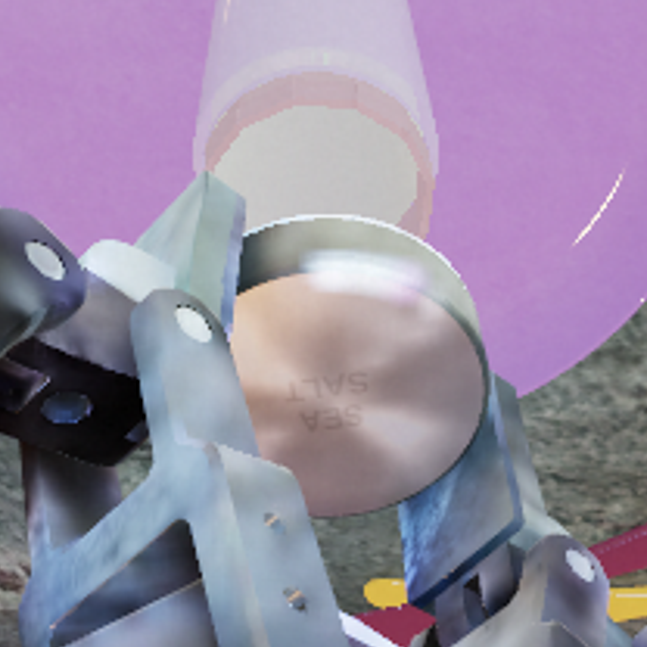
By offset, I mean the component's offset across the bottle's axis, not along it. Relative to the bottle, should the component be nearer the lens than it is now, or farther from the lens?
Nearer
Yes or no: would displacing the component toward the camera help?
Yes
